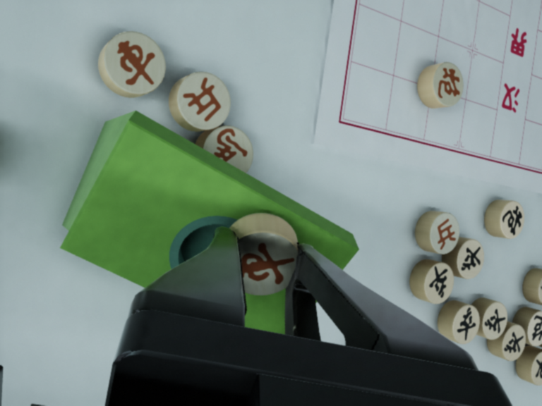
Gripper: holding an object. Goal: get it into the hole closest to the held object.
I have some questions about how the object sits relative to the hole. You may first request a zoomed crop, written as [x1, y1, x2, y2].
[90, 60, 390, 360]
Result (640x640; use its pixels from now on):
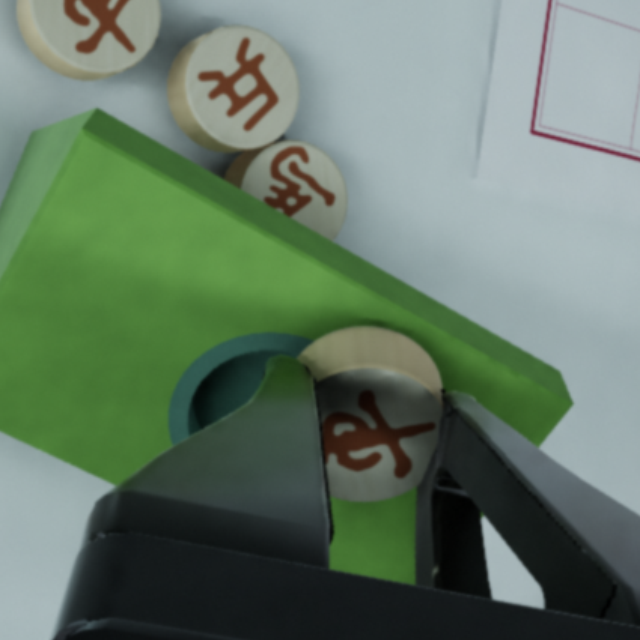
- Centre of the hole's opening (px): (272, 424)
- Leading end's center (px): (362, 390)
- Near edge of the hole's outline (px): (271, 350)
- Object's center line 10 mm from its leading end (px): (365, 428)
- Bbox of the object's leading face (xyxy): [283, 323, 441, 453]
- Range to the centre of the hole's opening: 17.7 cm
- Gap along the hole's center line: 4 mm
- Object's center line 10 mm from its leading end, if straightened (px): (365, 424)
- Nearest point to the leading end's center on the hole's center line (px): (270, 438)
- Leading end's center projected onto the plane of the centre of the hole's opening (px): (361, 377)
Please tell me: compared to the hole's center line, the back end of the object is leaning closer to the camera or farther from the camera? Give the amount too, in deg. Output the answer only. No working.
Farther, 5 degrees
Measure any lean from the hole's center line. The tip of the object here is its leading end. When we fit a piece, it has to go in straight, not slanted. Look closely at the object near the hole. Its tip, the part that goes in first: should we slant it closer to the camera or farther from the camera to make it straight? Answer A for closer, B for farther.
B
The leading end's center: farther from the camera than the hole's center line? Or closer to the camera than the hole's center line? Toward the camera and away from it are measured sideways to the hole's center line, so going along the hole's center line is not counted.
Closer
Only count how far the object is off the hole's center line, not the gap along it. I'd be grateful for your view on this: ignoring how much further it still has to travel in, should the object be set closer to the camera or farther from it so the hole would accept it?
farther
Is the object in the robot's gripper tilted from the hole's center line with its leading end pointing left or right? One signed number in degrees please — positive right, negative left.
0
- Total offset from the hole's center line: 17 mm
